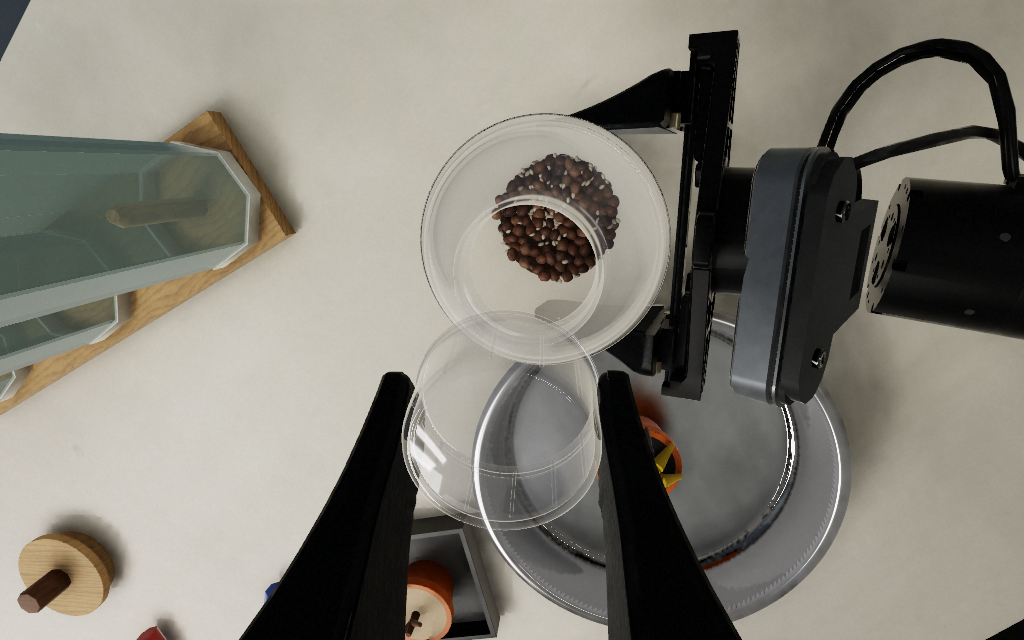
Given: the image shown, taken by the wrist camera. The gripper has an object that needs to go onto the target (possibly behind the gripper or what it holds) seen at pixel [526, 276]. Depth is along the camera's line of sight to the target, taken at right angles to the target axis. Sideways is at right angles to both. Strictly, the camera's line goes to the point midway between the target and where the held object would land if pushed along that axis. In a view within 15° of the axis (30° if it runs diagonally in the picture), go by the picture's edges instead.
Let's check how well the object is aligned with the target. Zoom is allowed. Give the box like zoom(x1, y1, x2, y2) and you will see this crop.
zoom(330, 50, 840, 560)
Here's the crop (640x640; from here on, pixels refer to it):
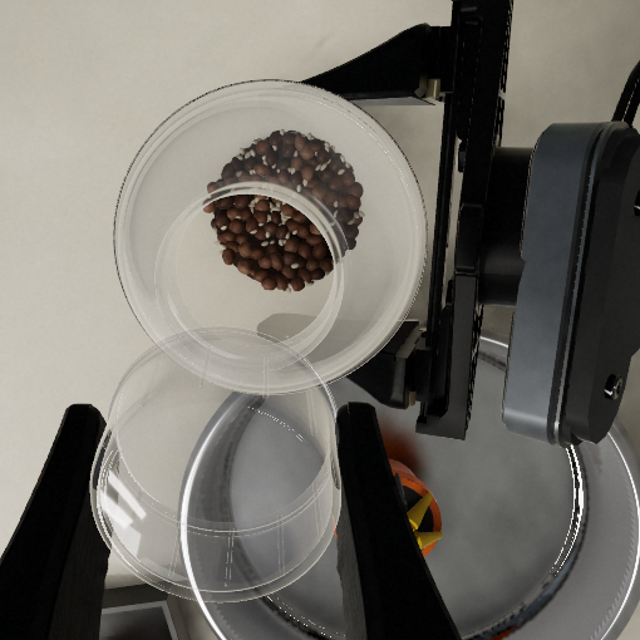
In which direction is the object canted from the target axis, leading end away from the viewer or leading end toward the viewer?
Toward
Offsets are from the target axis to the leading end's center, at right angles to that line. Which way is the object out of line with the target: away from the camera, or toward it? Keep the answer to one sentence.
It is out of line away from the camera.
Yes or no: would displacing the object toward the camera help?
Yes
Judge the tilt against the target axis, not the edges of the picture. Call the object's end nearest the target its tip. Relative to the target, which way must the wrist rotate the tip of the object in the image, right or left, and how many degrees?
Right, 6 degrees
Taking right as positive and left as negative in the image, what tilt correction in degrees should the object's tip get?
6°
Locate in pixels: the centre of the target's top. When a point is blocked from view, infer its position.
(247, 284)
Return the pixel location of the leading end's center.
(222, 433)
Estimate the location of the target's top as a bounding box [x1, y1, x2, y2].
[153, 186, 343, 374]
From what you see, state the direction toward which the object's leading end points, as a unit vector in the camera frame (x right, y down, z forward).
[0.06, -0.37, 0.93]
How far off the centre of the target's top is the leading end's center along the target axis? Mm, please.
Hard to tell from nearly end-on: about 14 to 29 mm. A look from the side would help.
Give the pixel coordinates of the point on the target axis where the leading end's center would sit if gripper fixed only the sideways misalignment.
(238, 300)
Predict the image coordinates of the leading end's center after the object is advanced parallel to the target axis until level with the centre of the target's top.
(232, 404)
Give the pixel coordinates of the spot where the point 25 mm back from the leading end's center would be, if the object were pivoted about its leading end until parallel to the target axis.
(202, 494)
